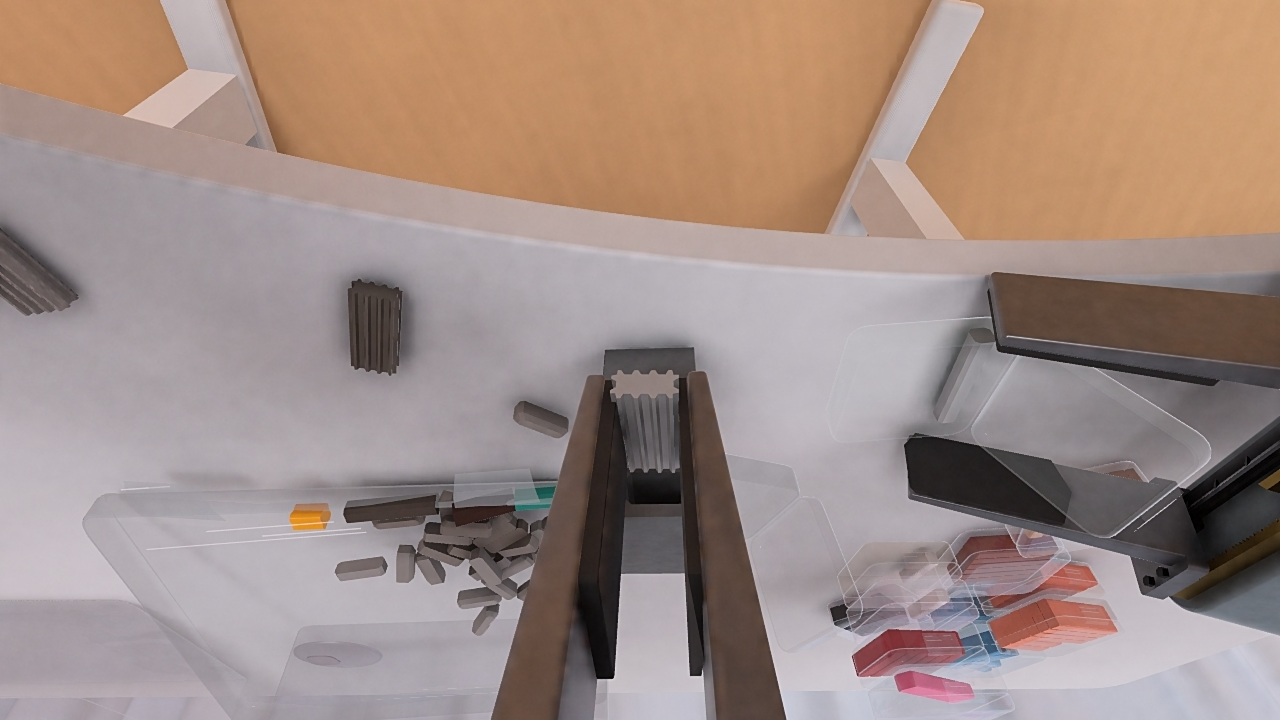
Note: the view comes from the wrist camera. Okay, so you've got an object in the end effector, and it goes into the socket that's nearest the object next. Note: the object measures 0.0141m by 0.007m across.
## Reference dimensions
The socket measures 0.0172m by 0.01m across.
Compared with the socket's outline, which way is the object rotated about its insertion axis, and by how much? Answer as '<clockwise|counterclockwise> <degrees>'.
clockwise 2
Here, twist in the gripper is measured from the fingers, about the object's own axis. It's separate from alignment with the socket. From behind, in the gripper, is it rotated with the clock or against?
with
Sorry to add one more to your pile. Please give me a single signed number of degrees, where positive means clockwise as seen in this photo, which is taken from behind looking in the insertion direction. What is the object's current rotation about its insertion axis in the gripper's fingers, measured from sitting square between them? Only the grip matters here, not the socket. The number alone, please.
2
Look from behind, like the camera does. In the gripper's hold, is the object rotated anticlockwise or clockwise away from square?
It's rotated clockwise by 2 degrees.
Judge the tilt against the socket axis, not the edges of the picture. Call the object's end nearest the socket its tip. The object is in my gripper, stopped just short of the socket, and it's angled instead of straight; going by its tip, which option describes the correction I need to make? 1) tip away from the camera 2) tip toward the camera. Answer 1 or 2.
2
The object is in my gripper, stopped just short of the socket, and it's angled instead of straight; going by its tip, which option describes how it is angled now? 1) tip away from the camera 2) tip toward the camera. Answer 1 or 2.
1
